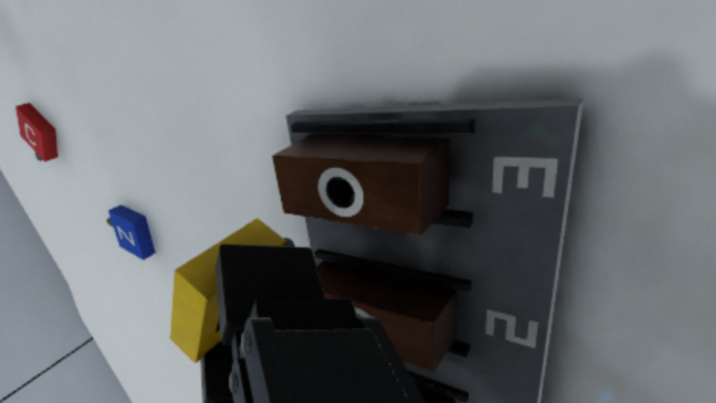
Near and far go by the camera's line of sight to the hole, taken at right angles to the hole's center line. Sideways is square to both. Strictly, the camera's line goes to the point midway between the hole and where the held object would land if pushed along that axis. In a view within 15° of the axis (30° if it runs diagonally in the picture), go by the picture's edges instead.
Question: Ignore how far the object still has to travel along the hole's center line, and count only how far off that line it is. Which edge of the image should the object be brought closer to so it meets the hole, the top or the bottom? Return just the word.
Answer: top
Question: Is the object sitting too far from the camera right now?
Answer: Yes
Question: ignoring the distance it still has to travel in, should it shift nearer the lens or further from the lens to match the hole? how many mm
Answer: nearer the lens, 9.9 mm
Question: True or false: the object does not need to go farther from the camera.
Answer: True
